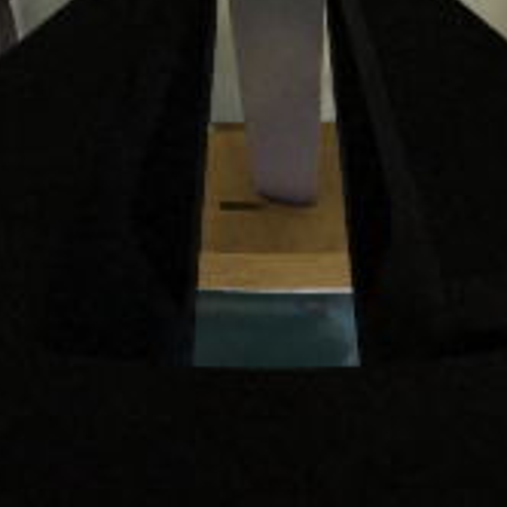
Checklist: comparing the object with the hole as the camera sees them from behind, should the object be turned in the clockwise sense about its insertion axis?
No
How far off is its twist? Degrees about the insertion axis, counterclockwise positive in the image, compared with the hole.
-12
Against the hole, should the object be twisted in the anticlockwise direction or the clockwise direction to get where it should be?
anticlockwise
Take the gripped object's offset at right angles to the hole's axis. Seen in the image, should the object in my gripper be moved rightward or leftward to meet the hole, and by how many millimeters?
Leftward, 9.8 mm
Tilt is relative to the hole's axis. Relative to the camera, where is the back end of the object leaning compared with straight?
Toward the camera
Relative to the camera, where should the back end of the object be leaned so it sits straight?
Away from the camera
